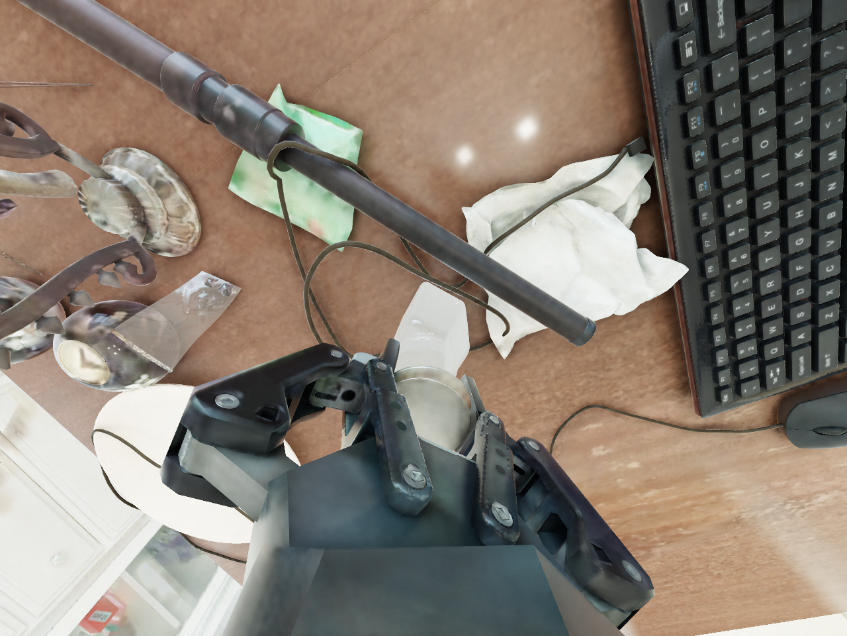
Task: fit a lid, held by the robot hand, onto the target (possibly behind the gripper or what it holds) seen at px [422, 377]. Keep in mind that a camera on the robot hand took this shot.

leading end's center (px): [422, 406]
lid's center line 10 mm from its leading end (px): [421, 420]
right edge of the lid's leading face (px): [470, 412]
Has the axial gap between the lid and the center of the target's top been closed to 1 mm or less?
no
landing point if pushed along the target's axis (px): [425, 378]
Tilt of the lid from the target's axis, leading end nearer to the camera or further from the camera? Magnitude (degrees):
2° further
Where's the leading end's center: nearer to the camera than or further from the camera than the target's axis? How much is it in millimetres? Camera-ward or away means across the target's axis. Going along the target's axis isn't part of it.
0 mm
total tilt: 2°
